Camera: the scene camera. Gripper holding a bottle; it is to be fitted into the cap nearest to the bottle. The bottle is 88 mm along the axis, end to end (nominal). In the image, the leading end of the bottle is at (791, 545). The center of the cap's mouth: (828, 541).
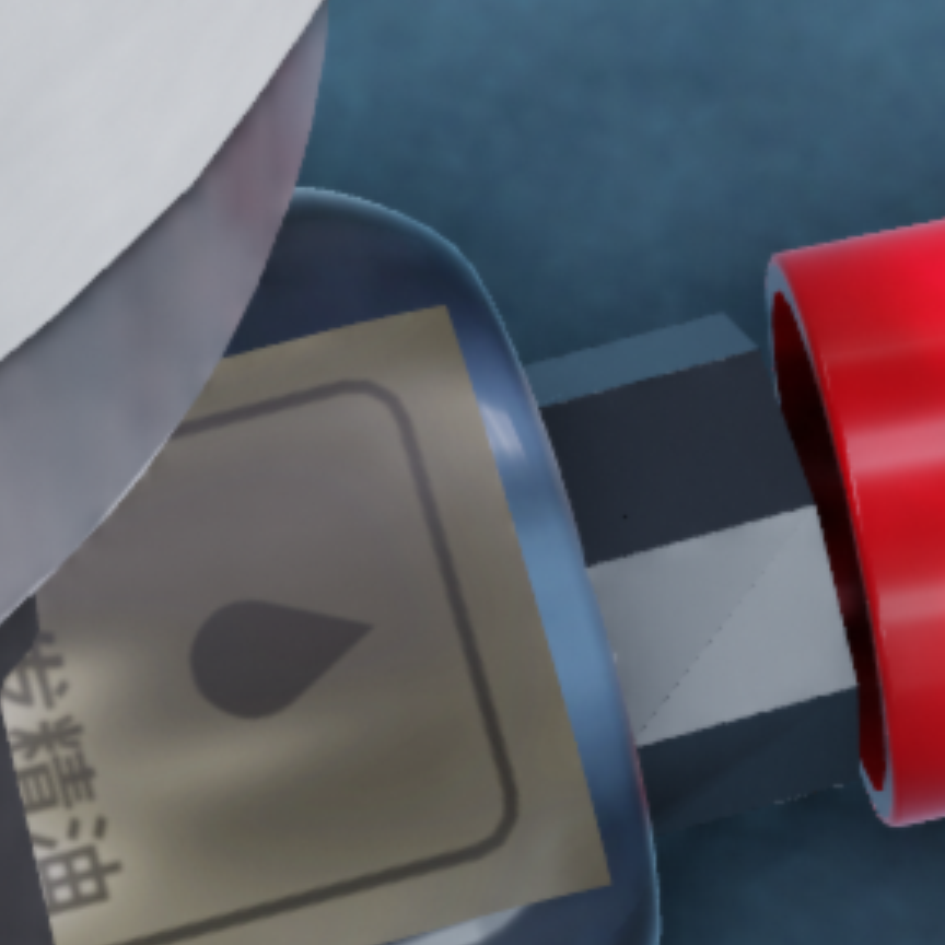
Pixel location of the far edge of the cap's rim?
(804, 546)

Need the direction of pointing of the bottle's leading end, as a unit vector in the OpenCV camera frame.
[0.96, -0.26, 0.13]

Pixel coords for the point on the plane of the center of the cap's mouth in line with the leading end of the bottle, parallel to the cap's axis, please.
(831, 537)

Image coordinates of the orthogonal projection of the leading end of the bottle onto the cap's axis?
(789, 549)

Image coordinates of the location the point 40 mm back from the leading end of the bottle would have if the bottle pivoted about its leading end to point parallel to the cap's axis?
(55, 694)

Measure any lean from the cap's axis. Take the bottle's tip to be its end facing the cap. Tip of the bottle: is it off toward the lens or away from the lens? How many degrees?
Away from the lens, 3°
